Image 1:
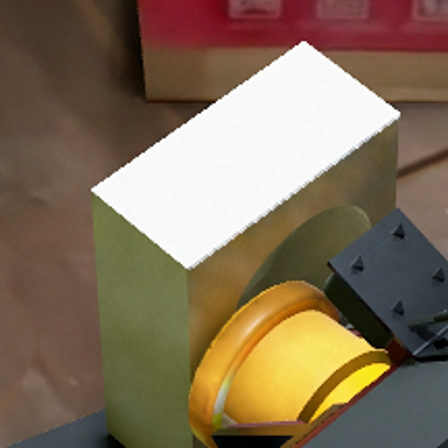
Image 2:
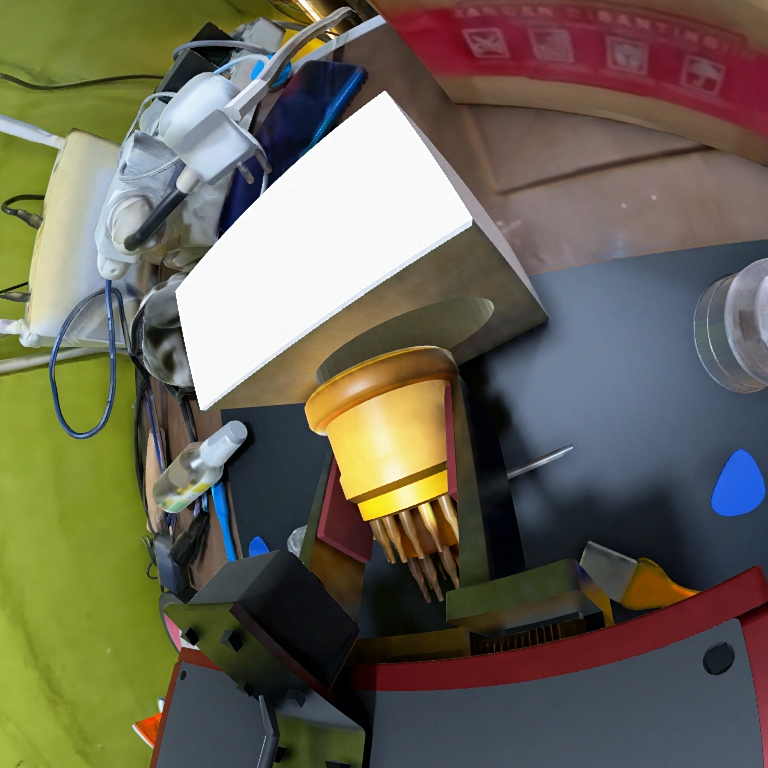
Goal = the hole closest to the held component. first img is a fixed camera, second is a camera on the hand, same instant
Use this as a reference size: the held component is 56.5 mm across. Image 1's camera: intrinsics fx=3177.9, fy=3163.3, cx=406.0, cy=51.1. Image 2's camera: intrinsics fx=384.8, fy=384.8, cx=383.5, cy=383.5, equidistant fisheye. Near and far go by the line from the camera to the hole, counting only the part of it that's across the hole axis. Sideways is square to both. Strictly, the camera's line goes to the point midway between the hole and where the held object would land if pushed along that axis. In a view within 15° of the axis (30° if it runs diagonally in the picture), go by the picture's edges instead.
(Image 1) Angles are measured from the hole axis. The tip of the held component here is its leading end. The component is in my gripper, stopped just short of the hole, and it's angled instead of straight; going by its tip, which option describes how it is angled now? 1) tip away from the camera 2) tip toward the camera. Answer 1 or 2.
1

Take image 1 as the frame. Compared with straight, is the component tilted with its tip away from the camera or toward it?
It's tilted with its tip away from the camera.

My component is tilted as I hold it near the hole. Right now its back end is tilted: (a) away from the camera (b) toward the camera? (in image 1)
b

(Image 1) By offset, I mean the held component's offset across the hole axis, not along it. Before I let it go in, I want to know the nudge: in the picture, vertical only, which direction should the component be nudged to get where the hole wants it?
Up

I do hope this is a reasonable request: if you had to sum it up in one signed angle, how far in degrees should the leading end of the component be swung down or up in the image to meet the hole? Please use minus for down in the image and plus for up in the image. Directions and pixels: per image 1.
+3°

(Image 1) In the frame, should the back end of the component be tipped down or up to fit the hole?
down

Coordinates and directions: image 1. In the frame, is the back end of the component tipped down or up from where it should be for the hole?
up
